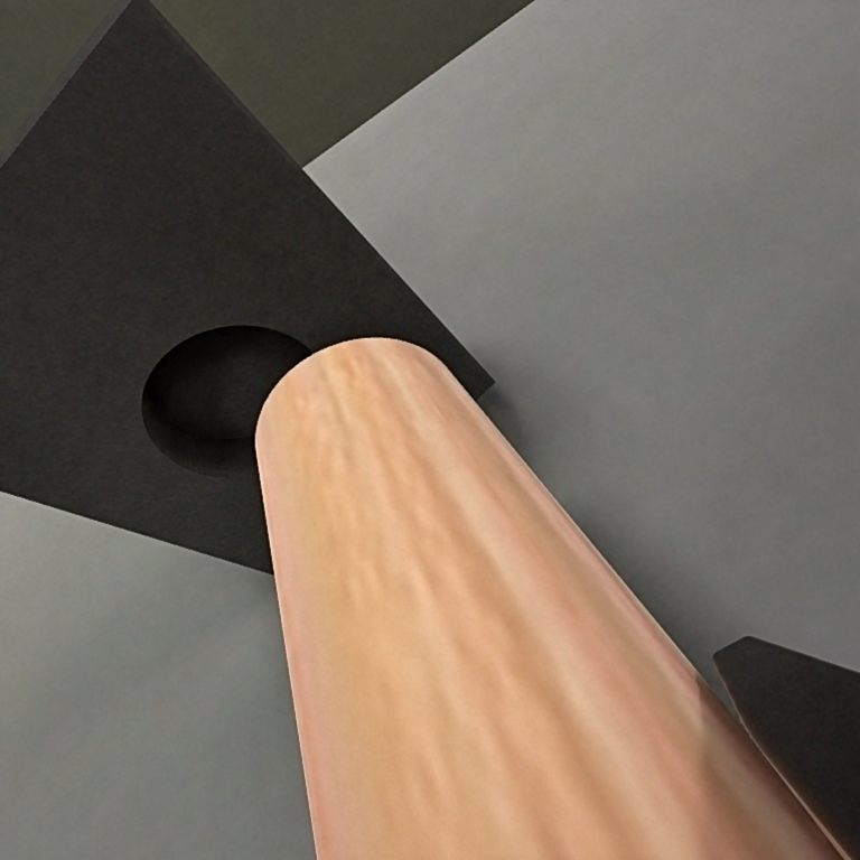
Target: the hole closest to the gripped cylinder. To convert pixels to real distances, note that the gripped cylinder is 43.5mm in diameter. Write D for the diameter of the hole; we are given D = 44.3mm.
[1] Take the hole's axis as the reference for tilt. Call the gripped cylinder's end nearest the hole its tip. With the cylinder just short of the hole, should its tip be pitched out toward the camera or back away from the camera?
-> Out toward the camera
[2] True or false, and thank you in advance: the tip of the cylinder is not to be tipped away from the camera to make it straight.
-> True
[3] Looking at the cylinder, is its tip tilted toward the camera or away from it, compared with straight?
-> away
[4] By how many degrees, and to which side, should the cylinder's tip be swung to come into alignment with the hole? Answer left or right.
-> 4 degrees, left
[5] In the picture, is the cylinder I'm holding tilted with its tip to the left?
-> No
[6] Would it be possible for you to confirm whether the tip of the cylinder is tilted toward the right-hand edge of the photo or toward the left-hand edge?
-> It is tilted toward the right-hand edge.
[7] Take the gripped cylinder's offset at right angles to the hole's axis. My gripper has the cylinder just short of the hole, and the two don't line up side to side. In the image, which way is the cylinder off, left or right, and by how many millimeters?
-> Right, 22.4 mm
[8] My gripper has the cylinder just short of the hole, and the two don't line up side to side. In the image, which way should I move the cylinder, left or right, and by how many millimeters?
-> Left, 22.4 mm
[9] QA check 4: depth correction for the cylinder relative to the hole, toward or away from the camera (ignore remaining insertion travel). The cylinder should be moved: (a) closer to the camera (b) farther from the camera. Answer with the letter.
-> b
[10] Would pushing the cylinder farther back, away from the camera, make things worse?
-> No
